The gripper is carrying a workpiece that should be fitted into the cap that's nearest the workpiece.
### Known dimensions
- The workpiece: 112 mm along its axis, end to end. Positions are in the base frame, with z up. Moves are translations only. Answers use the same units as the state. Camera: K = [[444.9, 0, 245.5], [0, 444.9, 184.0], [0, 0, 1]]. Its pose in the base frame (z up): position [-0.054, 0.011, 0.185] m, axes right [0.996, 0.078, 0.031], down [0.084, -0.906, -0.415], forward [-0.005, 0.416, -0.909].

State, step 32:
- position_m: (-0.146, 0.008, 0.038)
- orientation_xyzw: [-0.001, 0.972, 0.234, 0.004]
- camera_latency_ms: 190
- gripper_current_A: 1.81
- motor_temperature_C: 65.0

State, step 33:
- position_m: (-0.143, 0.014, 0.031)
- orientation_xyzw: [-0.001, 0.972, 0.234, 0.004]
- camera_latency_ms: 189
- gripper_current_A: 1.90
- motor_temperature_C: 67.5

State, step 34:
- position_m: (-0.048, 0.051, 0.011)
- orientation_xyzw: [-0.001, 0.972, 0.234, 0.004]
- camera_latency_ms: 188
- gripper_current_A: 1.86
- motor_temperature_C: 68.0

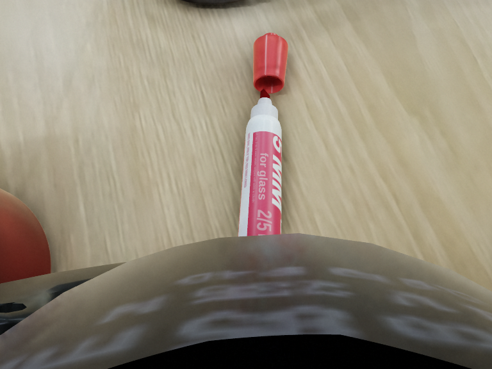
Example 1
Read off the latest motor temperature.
68.0 C

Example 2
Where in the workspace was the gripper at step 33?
(-0.143, 0.014, 0.031)

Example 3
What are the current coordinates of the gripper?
(-0.048, 0.051, 0.011)

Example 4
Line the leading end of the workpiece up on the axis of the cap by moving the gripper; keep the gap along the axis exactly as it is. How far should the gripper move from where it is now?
(0.002, 0.000, 0.003)
